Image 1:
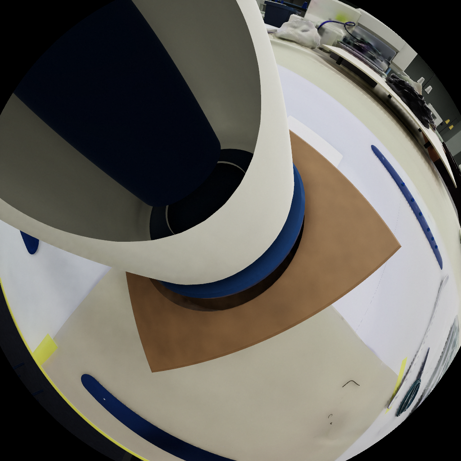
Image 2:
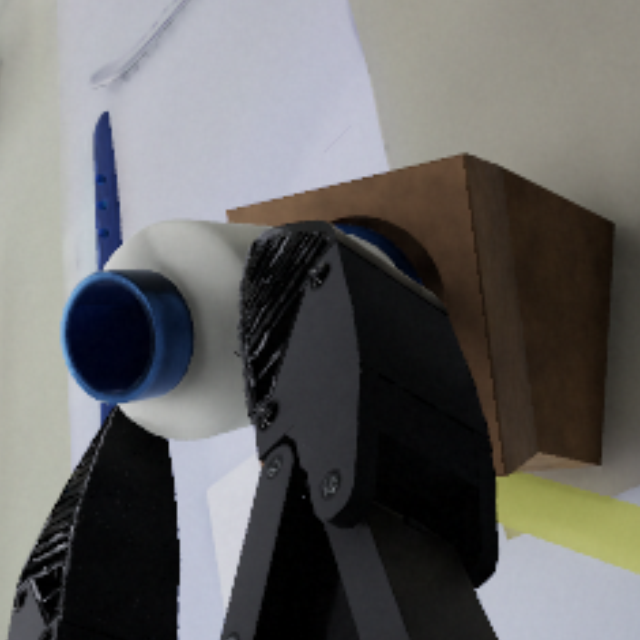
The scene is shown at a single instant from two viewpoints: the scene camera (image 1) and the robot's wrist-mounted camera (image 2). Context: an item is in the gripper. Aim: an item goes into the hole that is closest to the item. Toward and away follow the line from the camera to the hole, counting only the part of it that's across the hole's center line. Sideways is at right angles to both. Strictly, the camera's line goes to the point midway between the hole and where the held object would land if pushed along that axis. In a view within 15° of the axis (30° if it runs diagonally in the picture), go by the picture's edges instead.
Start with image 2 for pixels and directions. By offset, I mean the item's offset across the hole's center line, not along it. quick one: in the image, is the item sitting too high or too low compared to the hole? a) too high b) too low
b
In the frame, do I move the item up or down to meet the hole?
up
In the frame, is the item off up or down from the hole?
down
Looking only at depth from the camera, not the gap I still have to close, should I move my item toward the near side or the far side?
Toward the near side.
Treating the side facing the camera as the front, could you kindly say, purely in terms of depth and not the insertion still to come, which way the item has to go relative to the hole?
Toward the front
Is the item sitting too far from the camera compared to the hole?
Yes
